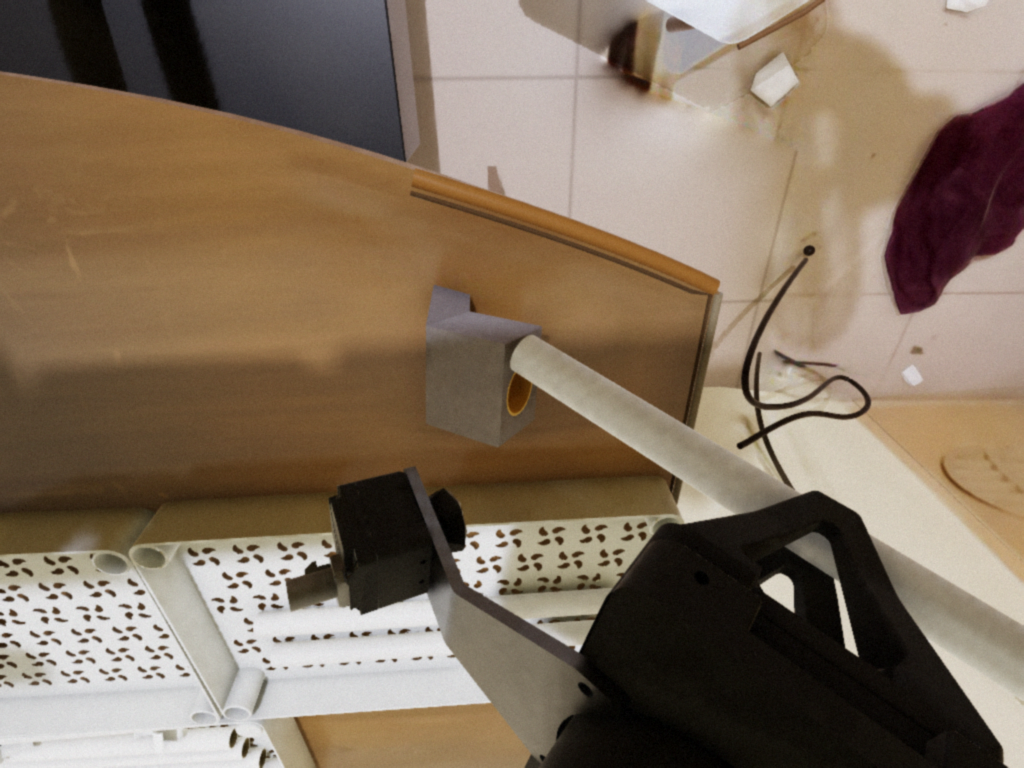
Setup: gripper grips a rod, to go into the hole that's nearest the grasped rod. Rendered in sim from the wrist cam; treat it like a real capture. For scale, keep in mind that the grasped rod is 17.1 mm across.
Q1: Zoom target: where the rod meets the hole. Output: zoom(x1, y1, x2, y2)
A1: zoom(480, 250, 700, 470)
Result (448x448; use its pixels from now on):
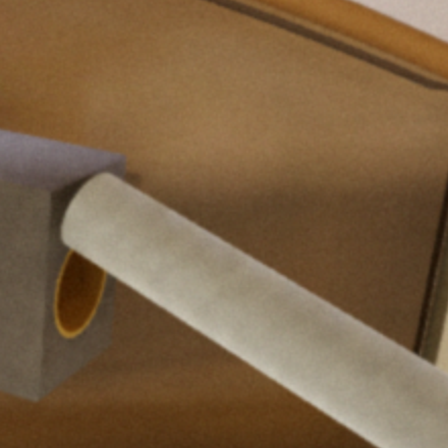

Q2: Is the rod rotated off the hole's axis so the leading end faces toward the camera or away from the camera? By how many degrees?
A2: Away, 2.6°

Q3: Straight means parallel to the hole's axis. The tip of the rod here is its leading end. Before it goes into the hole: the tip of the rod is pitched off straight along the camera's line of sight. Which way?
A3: Away from the lens

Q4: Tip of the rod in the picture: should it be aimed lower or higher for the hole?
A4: lower

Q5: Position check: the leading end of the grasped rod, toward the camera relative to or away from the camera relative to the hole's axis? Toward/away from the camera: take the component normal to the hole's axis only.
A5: Toward

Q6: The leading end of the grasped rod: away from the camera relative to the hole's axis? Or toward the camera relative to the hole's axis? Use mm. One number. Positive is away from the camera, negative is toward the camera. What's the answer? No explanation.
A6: -13.5

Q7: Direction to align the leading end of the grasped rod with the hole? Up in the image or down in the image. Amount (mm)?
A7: Down, 15.7 mm

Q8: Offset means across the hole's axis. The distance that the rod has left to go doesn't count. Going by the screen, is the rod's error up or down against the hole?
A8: The error is up on the screen.
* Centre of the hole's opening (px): (81, 284)
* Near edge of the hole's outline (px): (60, 280)
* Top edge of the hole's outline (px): (93, 236)
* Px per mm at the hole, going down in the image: 4.6
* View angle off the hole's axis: 65.2°
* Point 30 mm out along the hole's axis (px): (209, 318)
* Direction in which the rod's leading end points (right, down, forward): [-0.74, -0.49, 0.45]
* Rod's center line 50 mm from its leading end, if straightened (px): (327, 265)
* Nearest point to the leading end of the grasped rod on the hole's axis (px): (97, 288)
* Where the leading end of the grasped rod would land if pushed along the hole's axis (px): (73, 206)
